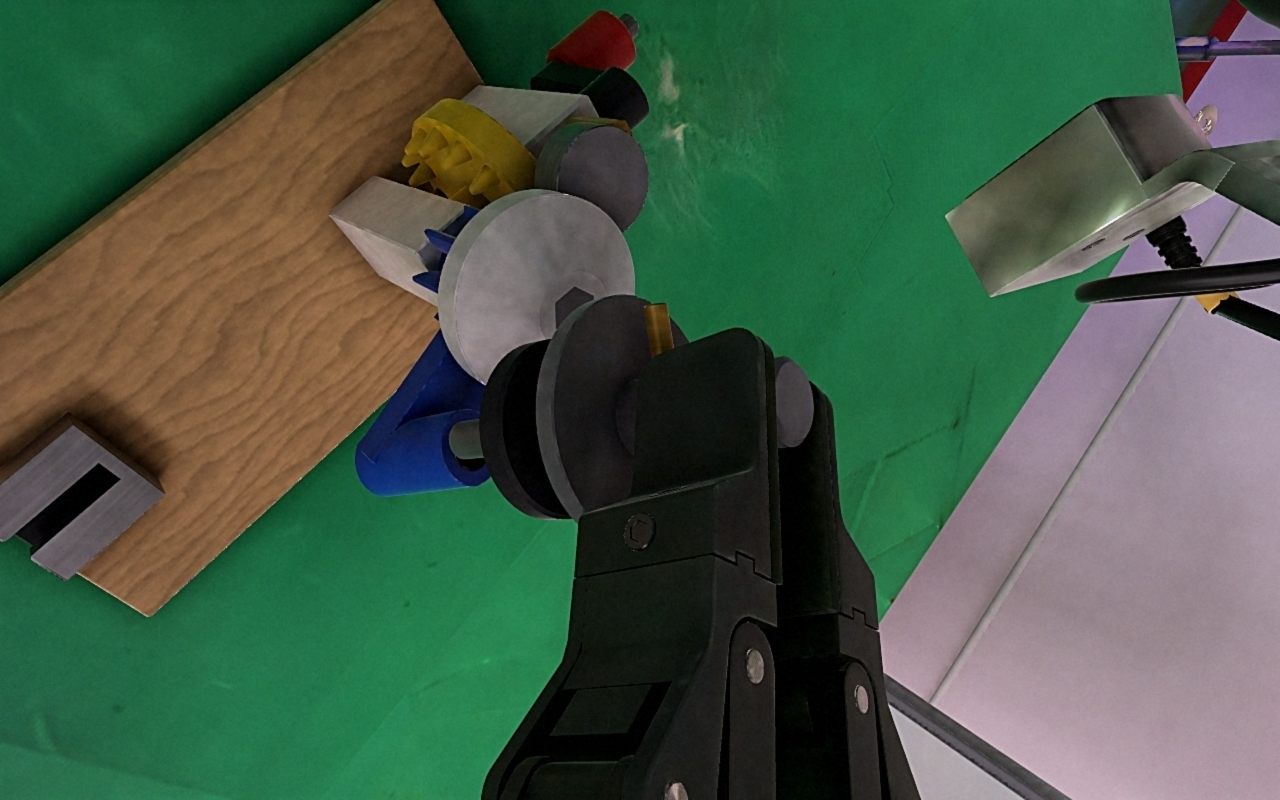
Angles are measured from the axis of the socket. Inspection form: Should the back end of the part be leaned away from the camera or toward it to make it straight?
The back end should be leaned 2° away from the camera.
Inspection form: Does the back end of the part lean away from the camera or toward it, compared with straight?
The back end leans 2° toward the camera.
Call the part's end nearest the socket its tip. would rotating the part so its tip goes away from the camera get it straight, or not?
no
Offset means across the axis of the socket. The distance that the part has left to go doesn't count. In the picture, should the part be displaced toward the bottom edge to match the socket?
Yes
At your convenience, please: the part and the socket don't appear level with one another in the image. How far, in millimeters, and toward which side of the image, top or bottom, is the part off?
Toward the top, 1.7 mm
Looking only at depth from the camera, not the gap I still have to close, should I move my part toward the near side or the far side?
Toward the far side.
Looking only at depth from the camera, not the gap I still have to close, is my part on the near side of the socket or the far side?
It's on the near side.
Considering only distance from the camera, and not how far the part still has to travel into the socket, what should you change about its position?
Move it farther from the camera
